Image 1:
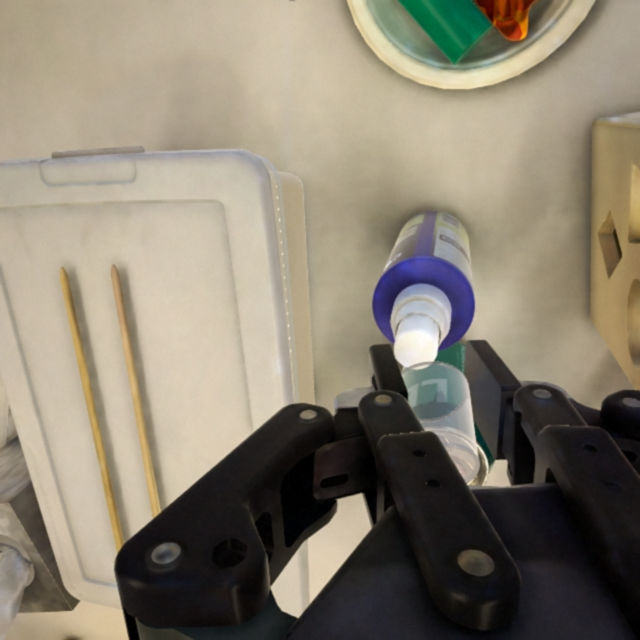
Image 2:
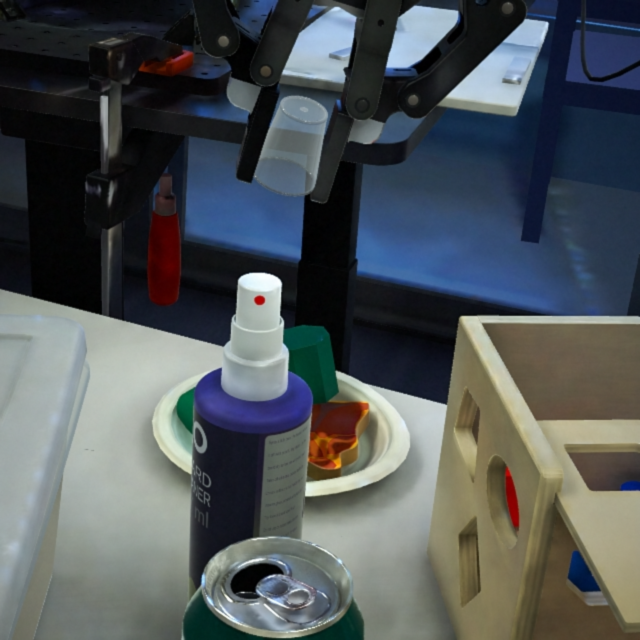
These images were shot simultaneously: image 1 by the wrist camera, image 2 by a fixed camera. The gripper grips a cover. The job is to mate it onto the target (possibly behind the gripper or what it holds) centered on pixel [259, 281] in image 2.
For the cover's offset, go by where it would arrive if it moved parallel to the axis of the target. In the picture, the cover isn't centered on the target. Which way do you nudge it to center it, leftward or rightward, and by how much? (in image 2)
Leftward, 6.9 mm
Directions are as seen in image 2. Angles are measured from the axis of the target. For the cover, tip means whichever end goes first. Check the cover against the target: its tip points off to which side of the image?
Left
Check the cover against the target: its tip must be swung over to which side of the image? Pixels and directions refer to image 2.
Right
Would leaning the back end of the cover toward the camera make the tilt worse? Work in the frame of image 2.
Yes
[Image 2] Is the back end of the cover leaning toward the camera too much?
Yes
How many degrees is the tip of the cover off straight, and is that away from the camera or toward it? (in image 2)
12.7°, away from the camera
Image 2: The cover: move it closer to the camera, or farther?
Closer
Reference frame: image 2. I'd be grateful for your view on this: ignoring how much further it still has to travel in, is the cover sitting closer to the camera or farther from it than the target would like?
farther
